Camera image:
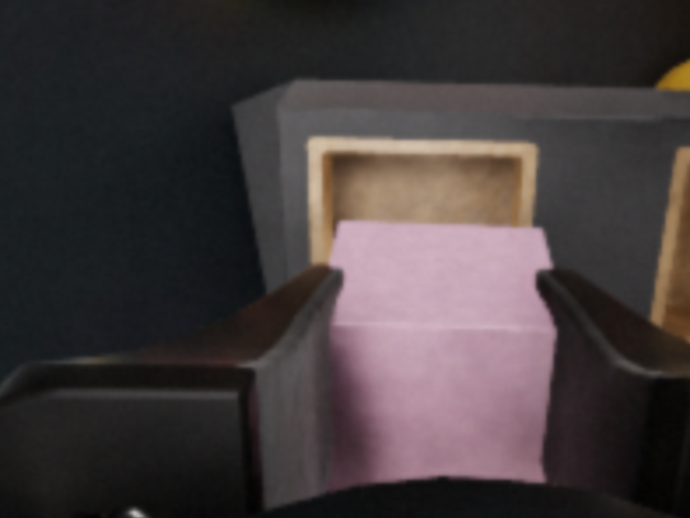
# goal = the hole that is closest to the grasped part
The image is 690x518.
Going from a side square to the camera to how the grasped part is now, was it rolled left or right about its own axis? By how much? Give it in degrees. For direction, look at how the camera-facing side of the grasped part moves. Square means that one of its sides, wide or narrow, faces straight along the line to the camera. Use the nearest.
right, 2.6°
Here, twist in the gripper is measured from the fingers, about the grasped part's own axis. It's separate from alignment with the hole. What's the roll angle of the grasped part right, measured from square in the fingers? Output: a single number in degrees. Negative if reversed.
0.2
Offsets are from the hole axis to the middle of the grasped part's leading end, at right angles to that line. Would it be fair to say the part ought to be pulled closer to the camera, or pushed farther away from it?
pulled
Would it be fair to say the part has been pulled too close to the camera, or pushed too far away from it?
pushed
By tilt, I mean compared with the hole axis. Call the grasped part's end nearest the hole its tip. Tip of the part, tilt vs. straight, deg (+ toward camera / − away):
4.3°
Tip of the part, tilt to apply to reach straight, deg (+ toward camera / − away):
-4.3°
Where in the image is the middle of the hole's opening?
(420, 247)
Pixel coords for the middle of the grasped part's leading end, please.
(436, 310)
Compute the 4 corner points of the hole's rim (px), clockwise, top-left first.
(319, 150), (523, 155), (511, 334), (325, 330)
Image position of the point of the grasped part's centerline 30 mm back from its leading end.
(437, 414)
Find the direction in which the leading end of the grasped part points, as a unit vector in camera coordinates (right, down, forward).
[-0.01, -0.50, 0.87]
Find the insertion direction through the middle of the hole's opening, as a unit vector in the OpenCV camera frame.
[-0.01, -0.43, 0.90]
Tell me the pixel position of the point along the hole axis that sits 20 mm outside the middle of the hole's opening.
(418, 290)
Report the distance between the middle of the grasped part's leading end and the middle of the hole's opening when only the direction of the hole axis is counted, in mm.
21.7 mm
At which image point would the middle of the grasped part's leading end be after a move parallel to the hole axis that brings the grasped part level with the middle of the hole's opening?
(436, 262)
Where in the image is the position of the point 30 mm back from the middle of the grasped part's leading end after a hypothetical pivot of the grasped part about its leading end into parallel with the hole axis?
(435, 402)
